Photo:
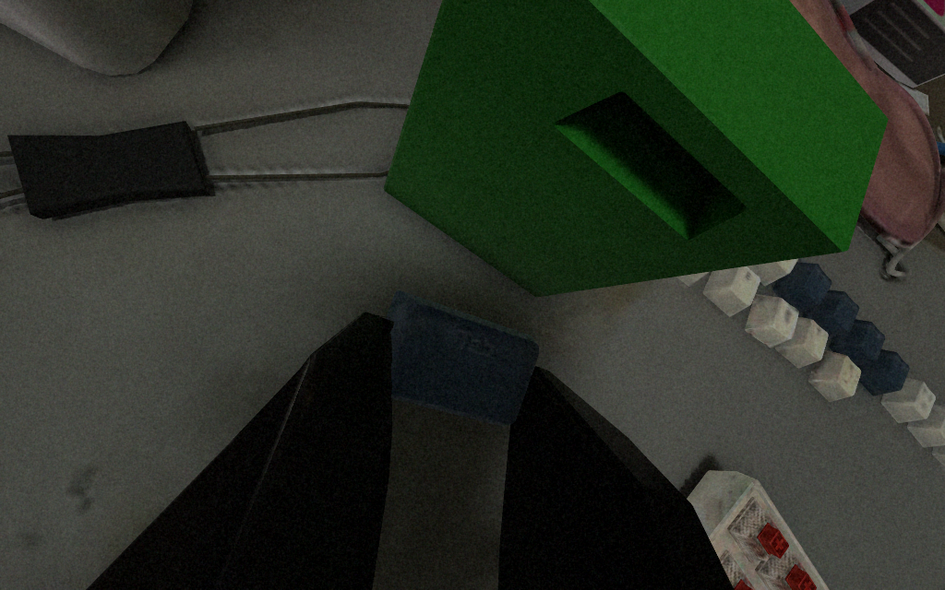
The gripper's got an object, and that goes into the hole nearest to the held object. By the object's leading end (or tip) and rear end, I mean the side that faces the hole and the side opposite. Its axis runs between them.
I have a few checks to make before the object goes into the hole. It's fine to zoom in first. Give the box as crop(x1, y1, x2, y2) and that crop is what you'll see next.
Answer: crop(260, 0, 830, 570)
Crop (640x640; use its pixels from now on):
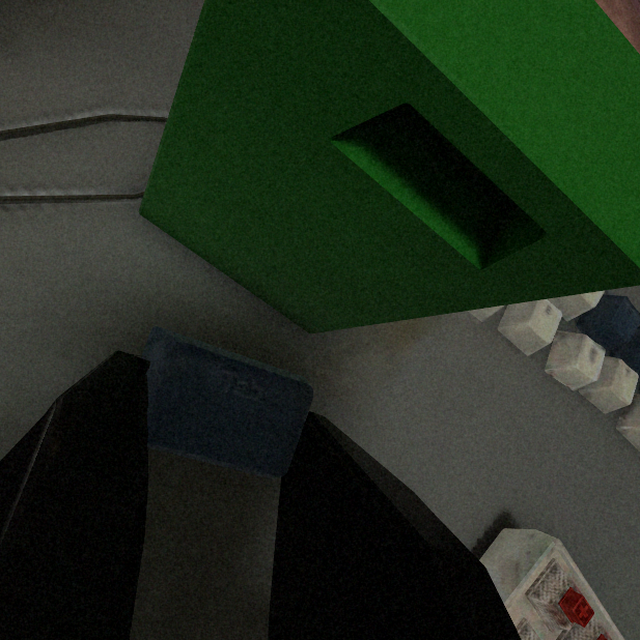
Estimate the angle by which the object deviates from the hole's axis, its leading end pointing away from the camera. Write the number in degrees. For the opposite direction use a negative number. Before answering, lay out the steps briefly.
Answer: If it were straight, the object would be seen about 79° from end-on
It's seen about 92° from end-on
Its rear end leans 92 - 79 = 13° away from the camera, so its leading end points towards the camera
So: -13
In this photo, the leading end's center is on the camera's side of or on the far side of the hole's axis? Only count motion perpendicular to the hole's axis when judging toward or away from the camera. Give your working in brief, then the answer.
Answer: Leading end at (243, 356), hole at (441, 192)
Gap along the axis ≈ 28.8 mm
Pushed straight in, it lands at (326, 211)
Its miss has a component of 64.7 px away from the camera
Scale that way ≈ 4.34 px/mm
Offset = 64.7 / 4.34 = 14.9 mm
So: far side
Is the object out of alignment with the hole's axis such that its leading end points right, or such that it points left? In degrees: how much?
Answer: 9° left
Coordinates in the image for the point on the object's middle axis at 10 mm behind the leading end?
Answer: (221, 418)
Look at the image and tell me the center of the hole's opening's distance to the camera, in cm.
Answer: 6.4 cm
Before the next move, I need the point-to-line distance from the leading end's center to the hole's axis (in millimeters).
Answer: 20.1
